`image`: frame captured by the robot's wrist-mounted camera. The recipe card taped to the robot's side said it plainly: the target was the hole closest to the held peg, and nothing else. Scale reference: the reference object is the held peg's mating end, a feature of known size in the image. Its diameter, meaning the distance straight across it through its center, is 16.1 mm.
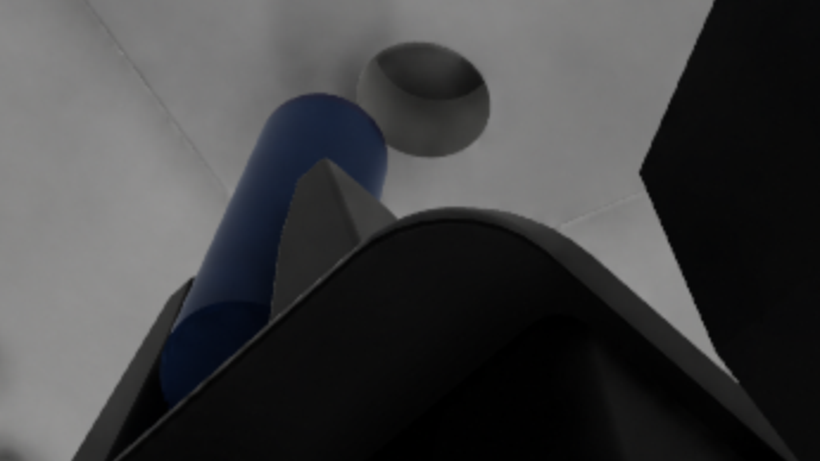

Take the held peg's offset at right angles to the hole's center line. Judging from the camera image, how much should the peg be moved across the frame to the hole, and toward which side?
10.3 mm toward the right
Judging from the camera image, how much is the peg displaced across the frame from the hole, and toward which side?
10.3 mm toward the left
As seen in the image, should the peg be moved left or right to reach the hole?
Right
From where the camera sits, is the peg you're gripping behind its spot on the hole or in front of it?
Behind
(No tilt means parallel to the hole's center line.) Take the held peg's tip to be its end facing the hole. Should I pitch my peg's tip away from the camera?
No.
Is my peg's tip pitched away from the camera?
Yes.
